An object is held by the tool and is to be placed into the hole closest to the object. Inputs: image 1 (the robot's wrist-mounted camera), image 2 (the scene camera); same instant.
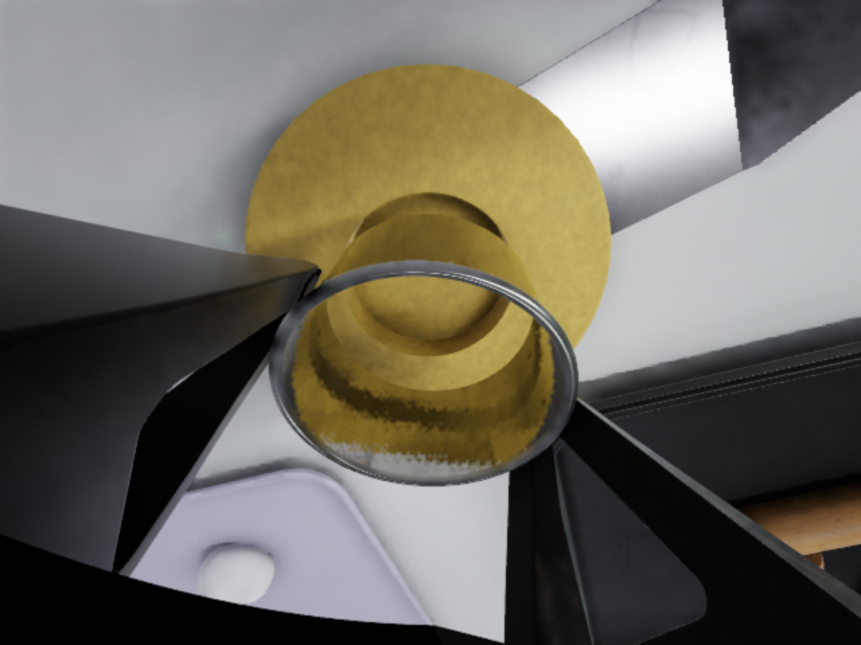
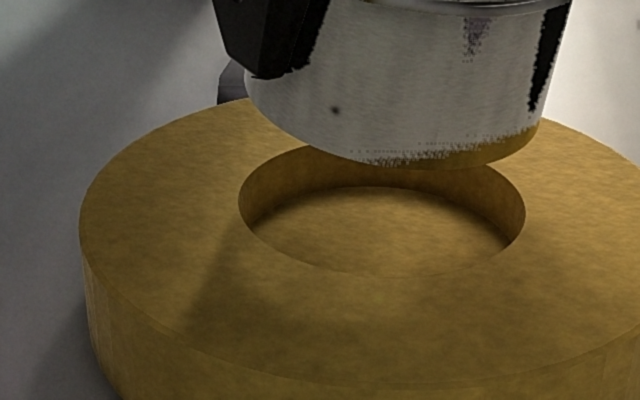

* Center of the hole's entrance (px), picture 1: (427, 283)
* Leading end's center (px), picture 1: (429, 317)
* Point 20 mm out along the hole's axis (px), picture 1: (427, 305)
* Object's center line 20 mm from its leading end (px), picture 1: (425, 359)
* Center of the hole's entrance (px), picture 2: (381, 199)
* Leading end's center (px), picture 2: (392, 89)
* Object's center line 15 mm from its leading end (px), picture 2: (403, 27)
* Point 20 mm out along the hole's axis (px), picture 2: (385, 120)
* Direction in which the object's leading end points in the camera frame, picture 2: [-0.12, 0.82, 0.56]
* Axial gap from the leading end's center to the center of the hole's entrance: 28 mm
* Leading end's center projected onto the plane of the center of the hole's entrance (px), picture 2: (386, 199)
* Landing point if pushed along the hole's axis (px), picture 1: (429, 286)

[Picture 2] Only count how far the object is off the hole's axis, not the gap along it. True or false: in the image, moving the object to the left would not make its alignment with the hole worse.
True

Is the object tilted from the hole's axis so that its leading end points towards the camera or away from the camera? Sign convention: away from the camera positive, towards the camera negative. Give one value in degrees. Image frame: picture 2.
5

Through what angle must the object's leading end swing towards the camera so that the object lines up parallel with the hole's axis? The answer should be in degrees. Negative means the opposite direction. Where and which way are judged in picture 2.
5

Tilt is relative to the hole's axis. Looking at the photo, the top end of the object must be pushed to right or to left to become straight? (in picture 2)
left

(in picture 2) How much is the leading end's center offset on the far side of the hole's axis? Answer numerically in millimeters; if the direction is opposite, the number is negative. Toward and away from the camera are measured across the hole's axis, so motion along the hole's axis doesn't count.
0
